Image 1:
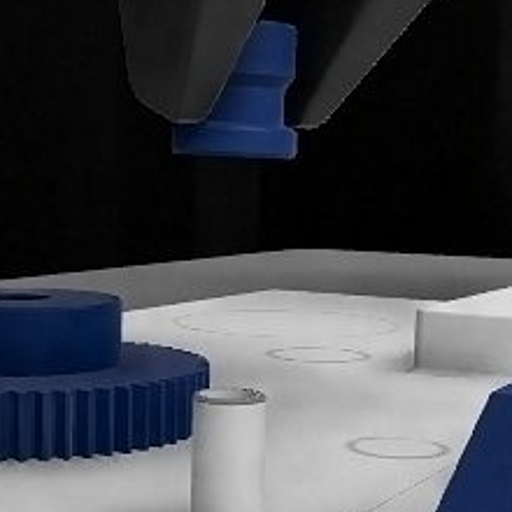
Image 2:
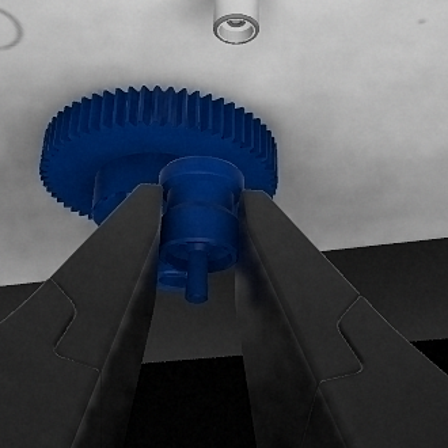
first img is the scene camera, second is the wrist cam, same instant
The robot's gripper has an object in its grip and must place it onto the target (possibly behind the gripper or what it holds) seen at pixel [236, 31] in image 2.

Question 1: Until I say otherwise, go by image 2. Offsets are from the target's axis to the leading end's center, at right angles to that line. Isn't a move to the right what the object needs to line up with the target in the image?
Yes
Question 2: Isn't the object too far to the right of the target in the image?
No
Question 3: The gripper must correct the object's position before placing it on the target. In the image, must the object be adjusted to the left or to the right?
To the right
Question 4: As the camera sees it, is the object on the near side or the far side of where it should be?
the far side
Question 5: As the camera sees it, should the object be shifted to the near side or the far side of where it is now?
the near side
